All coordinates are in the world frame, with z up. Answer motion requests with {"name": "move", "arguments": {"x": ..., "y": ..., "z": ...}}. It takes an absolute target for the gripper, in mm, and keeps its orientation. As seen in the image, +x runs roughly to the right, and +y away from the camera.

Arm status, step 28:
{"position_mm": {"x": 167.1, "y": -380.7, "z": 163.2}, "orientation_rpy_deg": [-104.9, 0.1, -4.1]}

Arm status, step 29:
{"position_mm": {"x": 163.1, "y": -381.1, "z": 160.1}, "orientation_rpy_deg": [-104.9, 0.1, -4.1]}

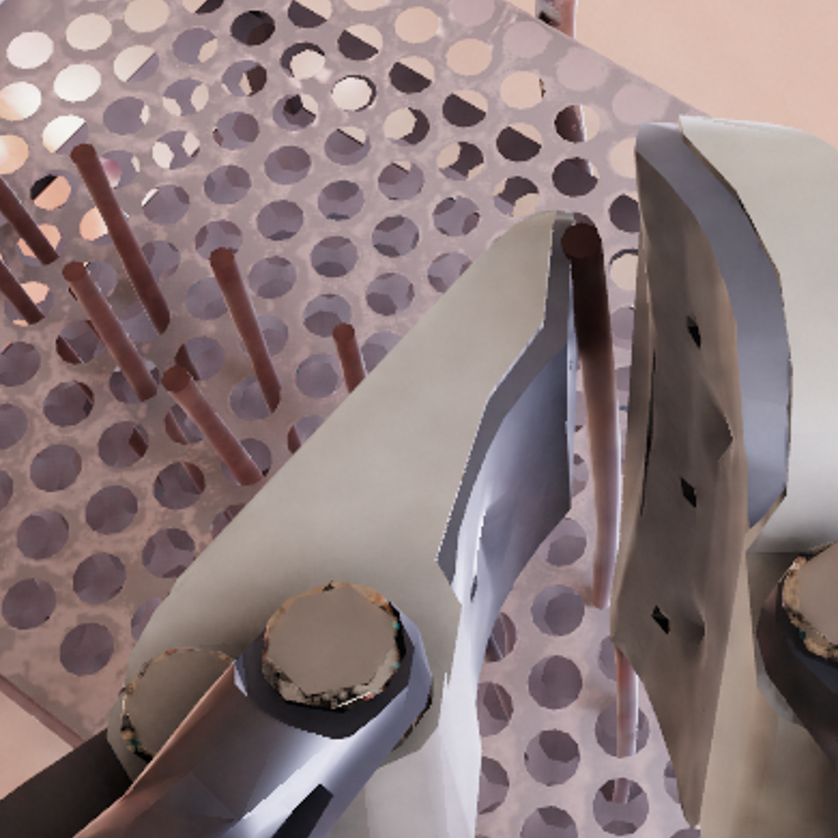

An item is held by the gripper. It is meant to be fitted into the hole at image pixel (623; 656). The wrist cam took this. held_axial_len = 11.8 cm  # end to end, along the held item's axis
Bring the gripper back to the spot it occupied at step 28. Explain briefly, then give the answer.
Now at {"x": 163.1, "y": -381.1, "z": 160.1}
Move by {"x": 4.0, "y": 0.4, "z": 3.1}
x: 163.1 + 4.0 = 167.1
y: -381.1 + 0.4 = -380.7
z: 160.1 + 3.1 = 163.2
Answer: {"name": "move", "arguments": {"x": 167.1, "y": -380.7, "z": 163.2}}
